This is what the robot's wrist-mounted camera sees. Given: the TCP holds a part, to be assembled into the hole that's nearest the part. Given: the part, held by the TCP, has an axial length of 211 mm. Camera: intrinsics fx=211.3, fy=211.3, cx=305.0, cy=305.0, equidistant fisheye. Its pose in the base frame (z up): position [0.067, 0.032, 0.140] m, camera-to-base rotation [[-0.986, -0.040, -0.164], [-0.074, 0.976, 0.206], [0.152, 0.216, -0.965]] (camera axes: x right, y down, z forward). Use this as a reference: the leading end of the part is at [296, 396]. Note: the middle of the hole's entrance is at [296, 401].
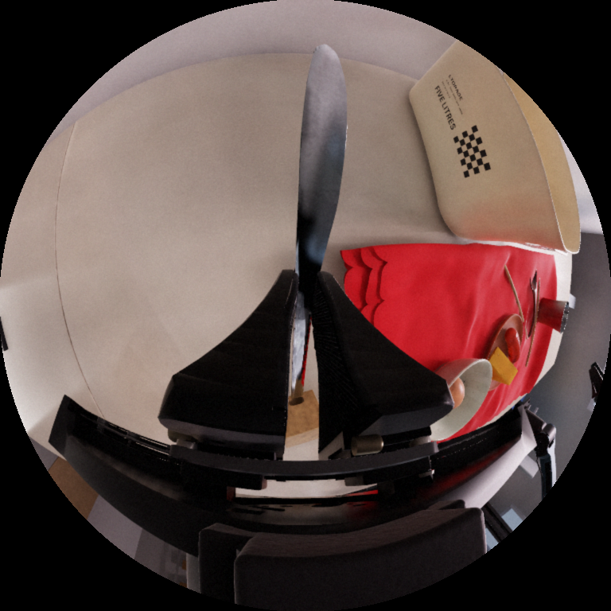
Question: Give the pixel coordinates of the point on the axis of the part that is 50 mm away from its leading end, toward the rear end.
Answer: [299, 363]

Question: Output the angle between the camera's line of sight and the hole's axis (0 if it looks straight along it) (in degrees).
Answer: 24.4 degrees

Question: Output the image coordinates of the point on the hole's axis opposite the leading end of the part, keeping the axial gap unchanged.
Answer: [296, 394]

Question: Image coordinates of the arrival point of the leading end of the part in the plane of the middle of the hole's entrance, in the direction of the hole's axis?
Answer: [296, 402]

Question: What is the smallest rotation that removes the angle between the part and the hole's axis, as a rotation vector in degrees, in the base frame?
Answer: [0, 0, 0]

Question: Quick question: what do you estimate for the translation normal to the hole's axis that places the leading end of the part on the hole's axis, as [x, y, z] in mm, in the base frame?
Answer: [-0.3, -0.9, -1.6]

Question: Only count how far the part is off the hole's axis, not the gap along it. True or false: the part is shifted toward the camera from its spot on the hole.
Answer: True

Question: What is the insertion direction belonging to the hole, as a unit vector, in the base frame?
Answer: [-0.08, 0.89, -0.46]

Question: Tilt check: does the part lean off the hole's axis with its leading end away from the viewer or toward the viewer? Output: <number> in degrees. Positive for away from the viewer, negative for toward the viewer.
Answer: +0.3

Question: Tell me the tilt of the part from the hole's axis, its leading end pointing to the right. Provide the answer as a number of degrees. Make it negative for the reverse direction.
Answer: -0.6

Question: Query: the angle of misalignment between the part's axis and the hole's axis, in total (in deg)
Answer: 0.6 degrees
